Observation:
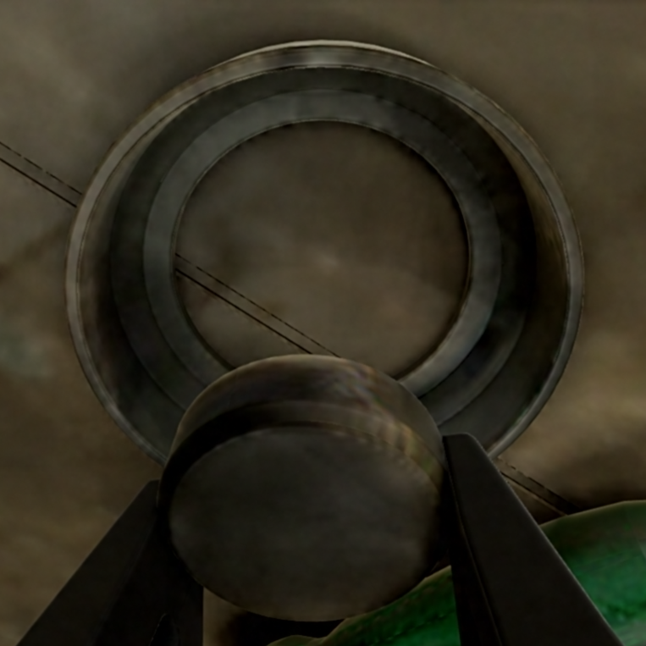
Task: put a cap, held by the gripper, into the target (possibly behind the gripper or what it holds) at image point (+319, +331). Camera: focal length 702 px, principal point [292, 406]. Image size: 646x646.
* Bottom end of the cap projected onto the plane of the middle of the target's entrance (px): [310, 407]

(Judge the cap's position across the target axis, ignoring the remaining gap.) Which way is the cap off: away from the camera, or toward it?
away
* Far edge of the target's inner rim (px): [313, 510]
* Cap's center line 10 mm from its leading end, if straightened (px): [305, 526]

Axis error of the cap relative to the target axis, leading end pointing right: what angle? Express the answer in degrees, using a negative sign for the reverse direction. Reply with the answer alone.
+1

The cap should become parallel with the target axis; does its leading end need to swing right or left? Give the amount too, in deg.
1 deg left

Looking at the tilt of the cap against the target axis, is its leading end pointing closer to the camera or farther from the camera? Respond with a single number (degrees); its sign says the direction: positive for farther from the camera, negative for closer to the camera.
-1
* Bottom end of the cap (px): [308, 466]
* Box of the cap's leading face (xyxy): [174, 351, 443, 558]
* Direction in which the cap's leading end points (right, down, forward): [0.05, -0.58, 0.81]
